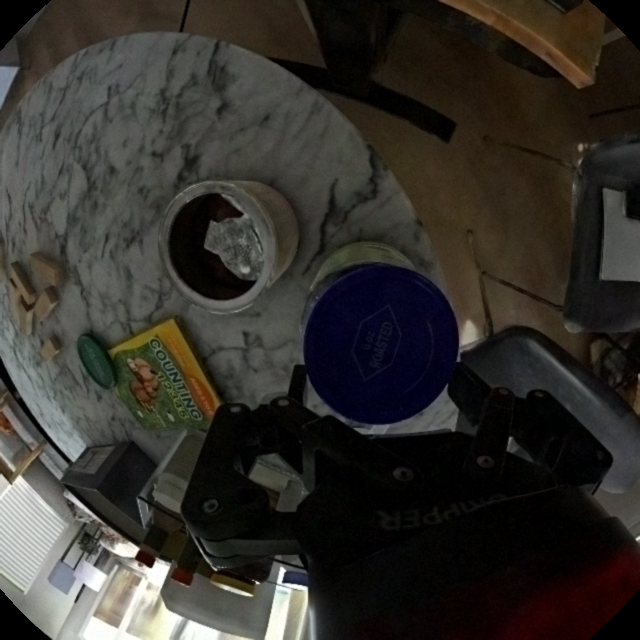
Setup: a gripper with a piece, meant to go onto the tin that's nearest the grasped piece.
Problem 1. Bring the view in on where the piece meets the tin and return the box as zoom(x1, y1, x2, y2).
zoom(230, 160, 540, 470)
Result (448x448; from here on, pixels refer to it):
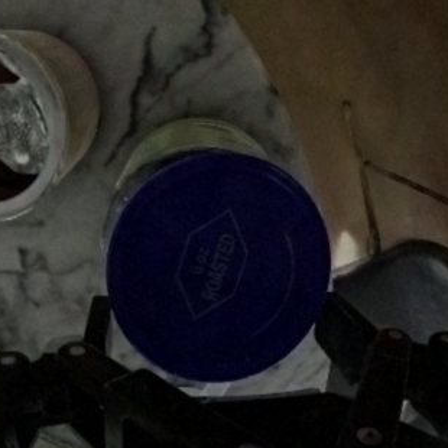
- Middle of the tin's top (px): (200, 247)
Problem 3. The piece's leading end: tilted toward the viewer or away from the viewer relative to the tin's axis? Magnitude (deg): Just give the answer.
Away, 20°
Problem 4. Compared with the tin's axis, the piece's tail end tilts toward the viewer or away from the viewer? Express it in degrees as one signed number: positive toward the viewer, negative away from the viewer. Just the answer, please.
+20
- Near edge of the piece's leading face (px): (205, 154)
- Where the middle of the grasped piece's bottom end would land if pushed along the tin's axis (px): (220, 247)
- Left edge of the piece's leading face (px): (105, 280)
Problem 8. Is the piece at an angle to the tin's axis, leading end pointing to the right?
No
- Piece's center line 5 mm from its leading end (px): (225, 272)
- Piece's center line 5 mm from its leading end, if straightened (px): (222, 276)
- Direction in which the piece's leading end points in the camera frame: [-0.04, -0.07, 1.00]
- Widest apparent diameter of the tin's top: 202 px
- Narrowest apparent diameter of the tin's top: 181 px
